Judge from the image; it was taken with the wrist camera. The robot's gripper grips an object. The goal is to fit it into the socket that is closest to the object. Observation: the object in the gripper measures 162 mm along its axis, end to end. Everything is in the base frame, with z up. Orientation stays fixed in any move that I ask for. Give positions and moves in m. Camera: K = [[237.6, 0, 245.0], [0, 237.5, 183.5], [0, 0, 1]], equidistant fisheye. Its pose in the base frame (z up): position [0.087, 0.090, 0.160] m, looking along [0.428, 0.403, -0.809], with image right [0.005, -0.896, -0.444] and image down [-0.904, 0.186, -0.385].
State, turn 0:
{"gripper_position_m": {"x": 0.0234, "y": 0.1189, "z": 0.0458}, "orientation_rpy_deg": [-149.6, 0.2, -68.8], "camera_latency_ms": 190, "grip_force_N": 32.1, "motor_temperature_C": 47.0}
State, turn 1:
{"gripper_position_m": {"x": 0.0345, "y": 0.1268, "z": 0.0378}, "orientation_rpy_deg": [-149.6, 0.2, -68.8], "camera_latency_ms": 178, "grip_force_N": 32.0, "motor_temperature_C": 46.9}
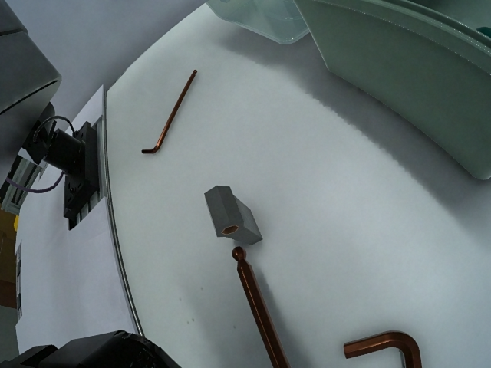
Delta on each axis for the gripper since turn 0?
{"x": 0.0111, "y": 0.0079, "z": -0.0080}
